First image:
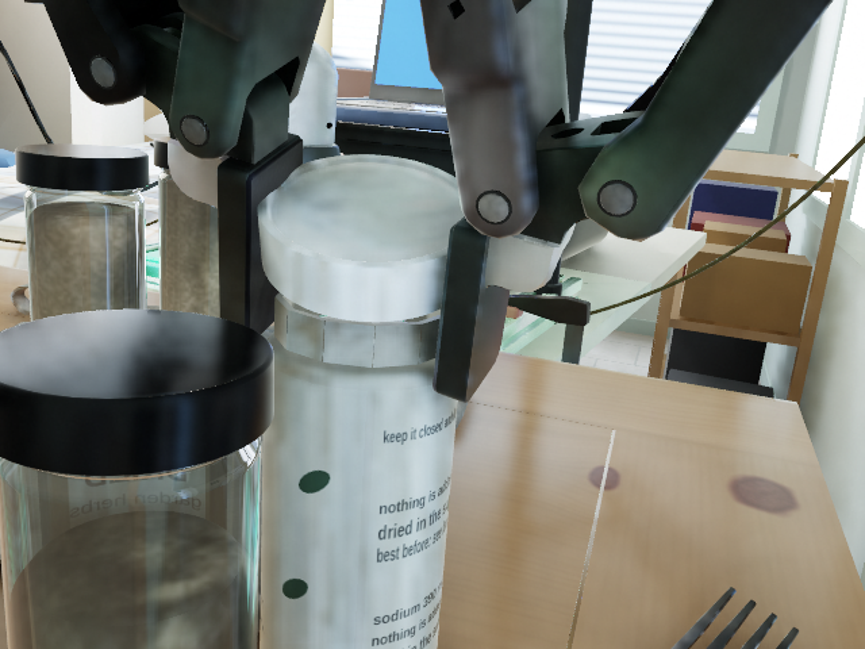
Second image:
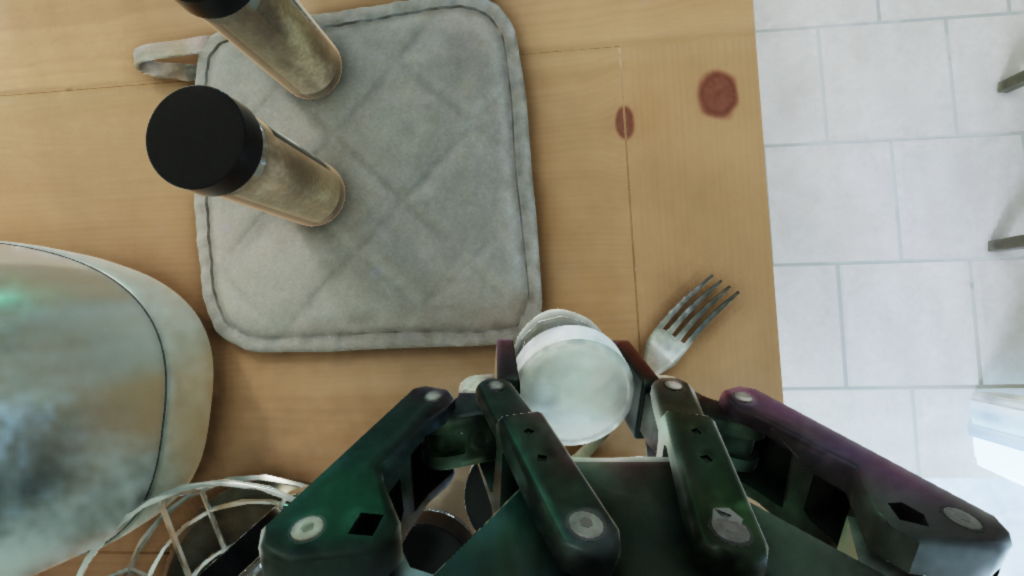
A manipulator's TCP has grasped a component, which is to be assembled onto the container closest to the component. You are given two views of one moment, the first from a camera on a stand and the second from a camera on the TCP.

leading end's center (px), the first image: (370, 257)
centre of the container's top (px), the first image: (366, 299)
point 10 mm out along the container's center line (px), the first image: (369, 251)
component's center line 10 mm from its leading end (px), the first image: (371, 213)
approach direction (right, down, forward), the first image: [-0.08, 0.96, 0.28]
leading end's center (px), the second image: (568, 377)
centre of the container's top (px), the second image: (562, 362)
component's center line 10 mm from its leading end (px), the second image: (573, 392)
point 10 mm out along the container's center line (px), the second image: (563, 366)
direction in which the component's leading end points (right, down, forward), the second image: [-0.04, -0.31, 0.95]
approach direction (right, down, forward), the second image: [0.08, 0.04, 1.00]
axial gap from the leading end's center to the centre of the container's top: 10 mm
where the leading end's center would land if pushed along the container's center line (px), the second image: (567, 373)
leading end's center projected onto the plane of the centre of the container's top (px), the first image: (367, 305)
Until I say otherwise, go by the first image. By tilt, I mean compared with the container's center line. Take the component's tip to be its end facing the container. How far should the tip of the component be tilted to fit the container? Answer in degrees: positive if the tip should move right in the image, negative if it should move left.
-2°
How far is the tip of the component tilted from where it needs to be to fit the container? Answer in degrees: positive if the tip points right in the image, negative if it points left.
+2°
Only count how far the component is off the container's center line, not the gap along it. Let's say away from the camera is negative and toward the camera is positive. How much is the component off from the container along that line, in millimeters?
+4 mm
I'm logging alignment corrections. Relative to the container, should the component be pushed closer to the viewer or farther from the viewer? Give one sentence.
It should be pushed farther from the viewer.
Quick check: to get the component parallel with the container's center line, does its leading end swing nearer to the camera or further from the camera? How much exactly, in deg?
21° nearer
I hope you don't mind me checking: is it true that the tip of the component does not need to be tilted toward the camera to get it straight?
No
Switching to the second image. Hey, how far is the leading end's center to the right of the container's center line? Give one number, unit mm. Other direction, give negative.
2
